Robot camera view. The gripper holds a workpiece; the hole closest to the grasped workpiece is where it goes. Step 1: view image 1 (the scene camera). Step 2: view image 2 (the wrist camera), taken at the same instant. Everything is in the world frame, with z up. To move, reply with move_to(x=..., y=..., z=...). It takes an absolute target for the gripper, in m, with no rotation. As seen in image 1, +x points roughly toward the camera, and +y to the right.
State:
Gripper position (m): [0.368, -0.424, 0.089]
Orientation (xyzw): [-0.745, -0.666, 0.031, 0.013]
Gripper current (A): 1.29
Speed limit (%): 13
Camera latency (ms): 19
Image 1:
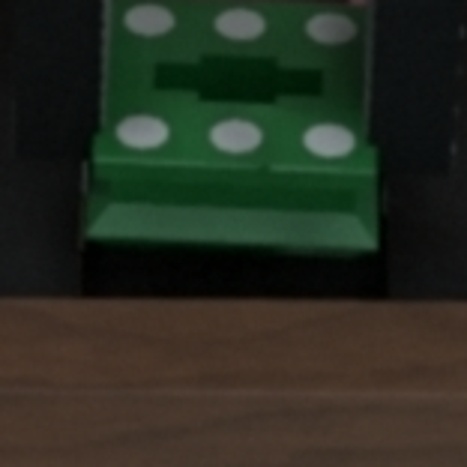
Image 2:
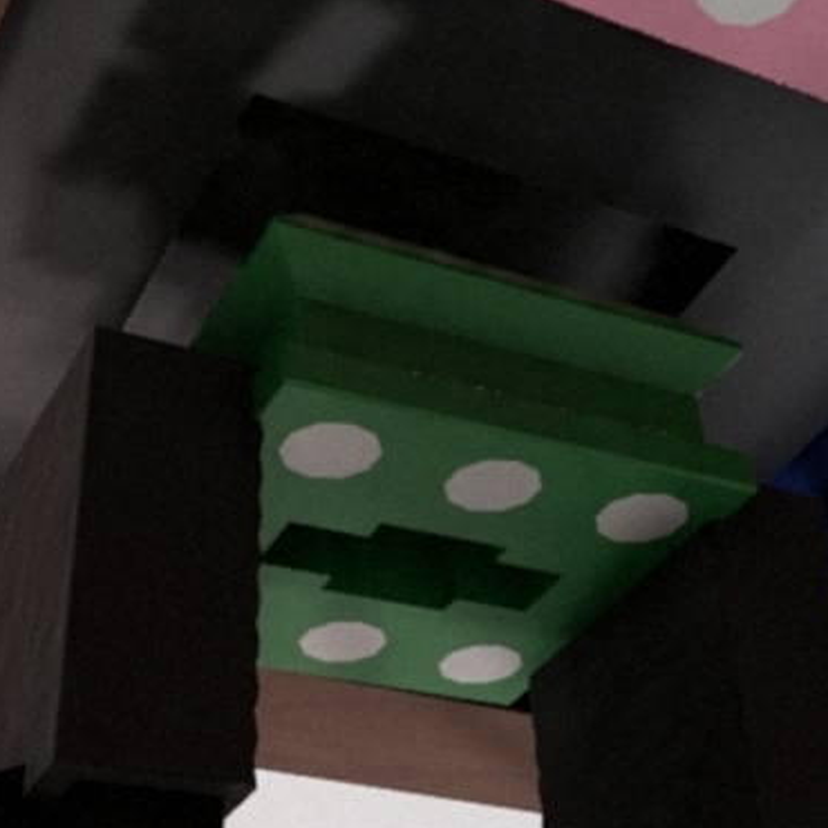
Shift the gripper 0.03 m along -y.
move_to(x=0.368, y=-0.454, z=0.089)
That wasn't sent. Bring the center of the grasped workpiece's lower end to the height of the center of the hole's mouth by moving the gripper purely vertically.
move_to(x=0.368, y=-0.424, z=0.085)
